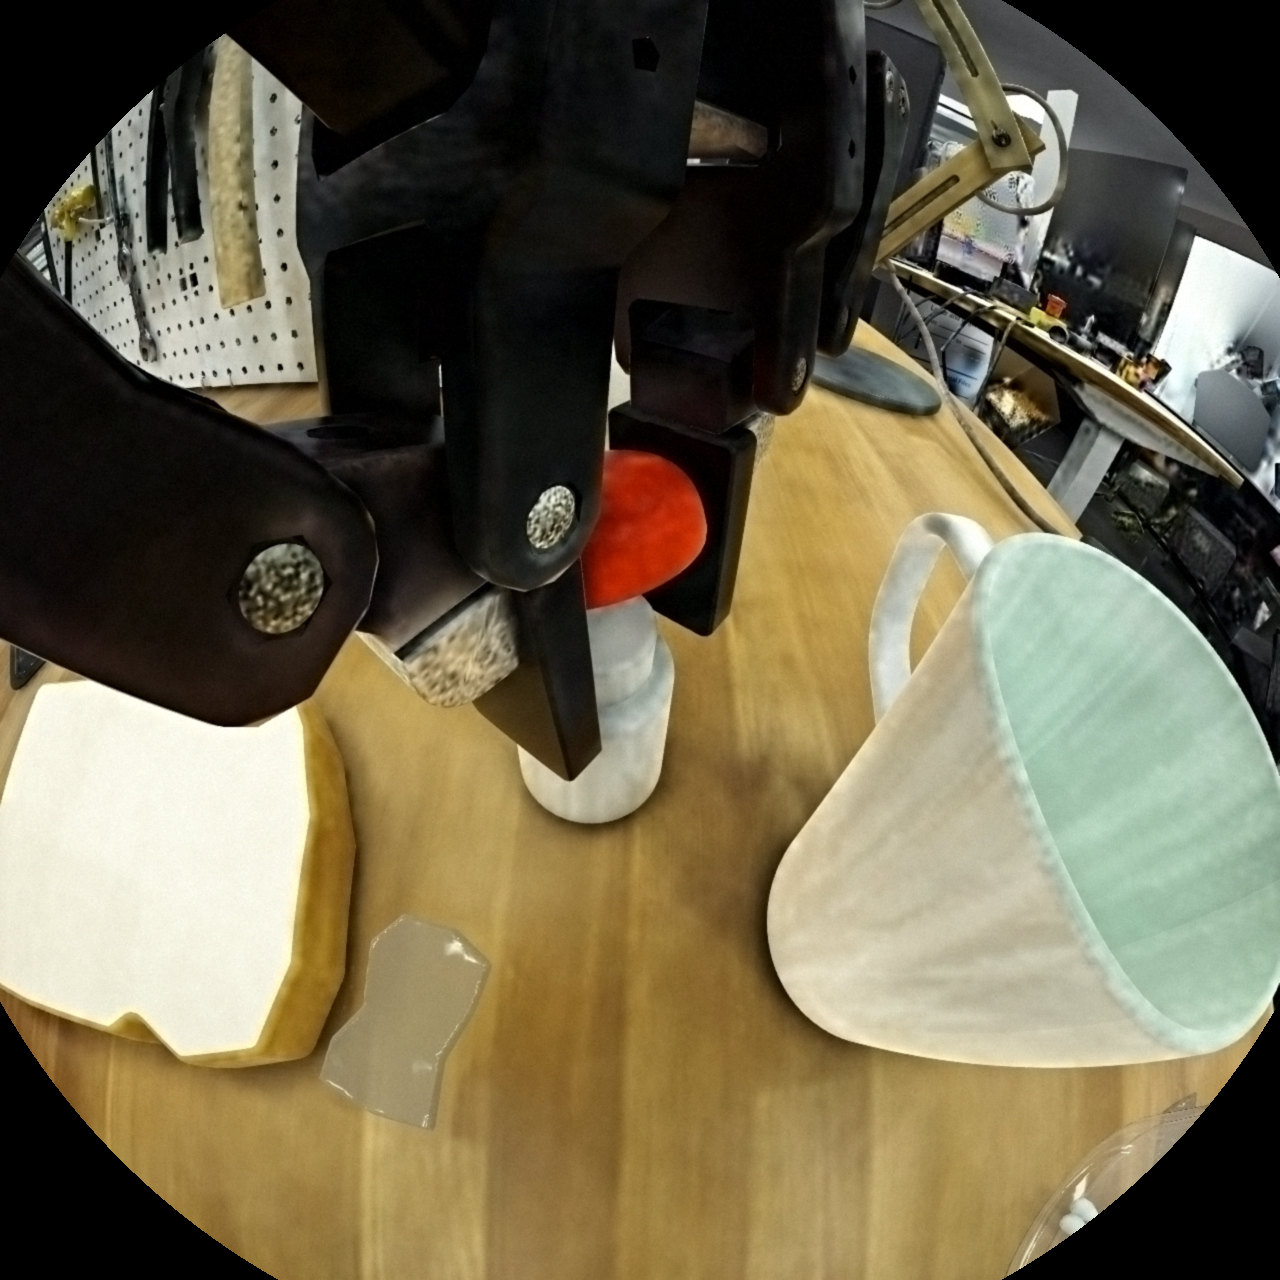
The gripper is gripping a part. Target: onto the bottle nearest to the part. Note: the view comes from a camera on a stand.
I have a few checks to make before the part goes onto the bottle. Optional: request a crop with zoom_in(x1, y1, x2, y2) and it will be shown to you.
zoom_in(410, 360, 810, 760)
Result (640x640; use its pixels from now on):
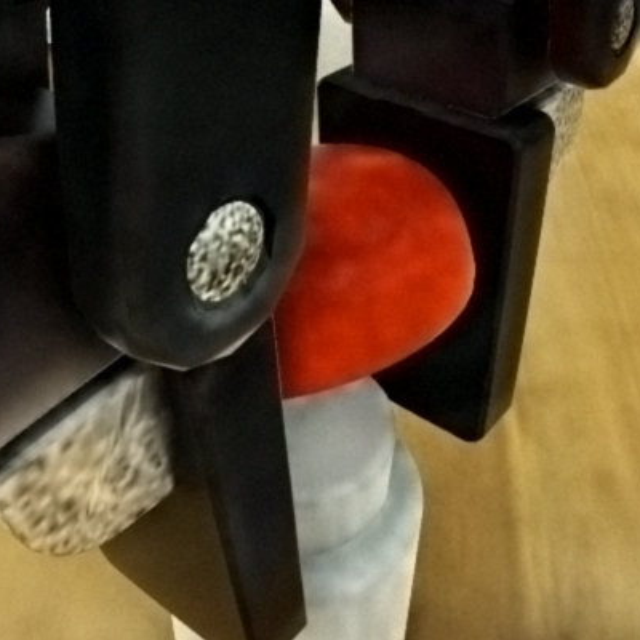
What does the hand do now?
Tilt the part's tail end 15.8 degrees right and 12.4 degrees closer to the camera, pivoting on its lower end. Move the part 1 mm left and 3 mm farther from the camera. Then push it straight on.
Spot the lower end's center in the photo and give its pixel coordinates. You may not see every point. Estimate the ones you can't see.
[303, 303]
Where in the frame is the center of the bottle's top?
[290, 416]
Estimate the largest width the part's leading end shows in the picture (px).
349 px
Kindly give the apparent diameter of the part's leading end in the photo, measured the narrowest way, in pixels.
158 px
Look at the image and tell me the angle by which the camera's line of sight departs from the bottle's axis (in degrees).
42.3 degrees
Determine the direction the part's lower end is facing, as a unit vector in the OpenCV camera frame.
[0.20, 0.77, 0.61]
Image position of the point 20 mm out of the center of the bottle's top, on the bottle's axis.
[294, 259]
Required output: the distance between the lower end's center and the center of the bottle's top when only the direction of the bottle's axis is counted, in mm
17 mm
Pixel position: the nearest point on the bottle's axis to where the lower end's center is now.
[293, 284]
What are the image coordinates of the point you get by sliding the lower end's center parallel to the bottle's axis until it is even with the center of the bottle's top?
[299, 435]
